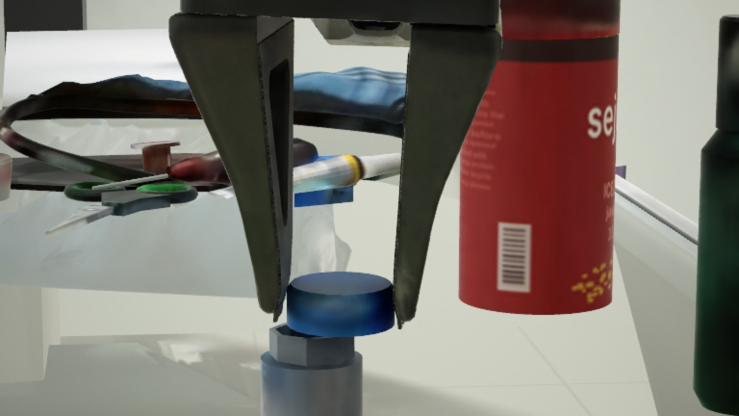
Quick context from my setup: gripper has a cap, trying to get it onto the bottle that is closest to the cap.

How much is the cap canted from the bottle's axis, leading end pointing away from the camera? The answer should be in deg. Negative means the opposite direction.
1

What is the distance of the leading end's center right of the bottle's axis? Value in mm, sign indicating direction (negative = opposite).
7

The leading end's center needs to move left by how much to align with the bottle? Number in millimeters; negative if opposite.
7

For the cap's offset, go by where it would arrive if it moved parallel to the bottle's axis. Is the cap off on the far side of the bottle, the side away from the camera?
No

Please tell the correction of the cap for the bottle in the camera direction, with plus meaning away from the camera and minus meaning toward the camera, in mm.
+7 mm
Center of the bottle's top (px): (311, 329)
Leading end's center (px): (340, 323)
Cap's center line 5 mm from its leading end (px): (340, 302)
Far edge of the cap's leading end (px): (340, 309)
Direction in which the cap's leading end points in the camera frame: [-0.01, 0.98, 0.19]
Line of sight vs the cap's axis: 75°
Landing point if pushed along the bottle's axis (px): (340, 335)
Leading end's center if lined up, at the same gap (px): (311, 316)
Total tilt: 1°
